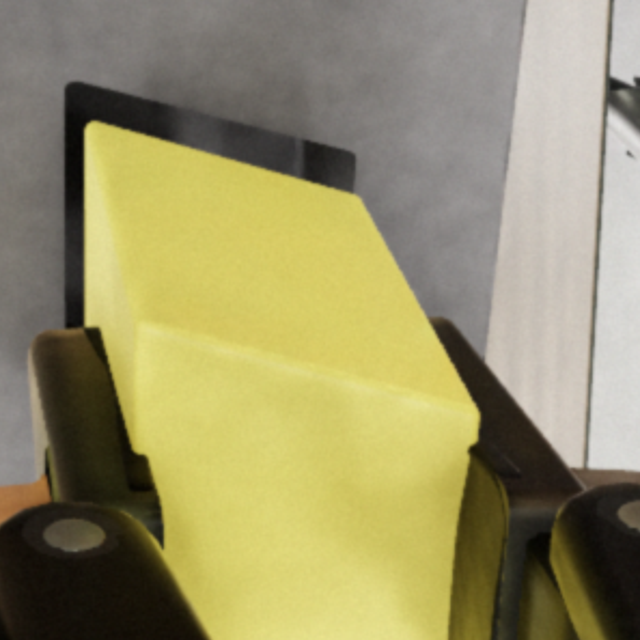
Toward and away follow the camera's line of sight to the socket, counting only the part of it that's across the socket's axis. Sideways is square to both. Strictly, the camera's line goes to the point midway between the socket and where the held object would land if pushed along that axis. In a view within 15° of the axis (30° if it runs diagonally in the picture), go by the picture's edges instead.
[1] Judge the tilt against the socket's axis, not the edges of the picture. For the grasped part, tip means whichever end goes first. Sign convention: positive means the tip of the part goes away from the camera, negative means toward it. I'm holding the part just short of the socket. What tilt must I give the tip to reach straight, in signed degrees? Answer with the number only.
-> -2.9
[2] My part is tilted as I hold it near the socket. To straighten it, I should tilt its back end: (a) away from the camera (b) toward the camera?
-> a
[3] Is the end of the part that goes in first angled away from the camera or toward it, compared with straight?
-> away
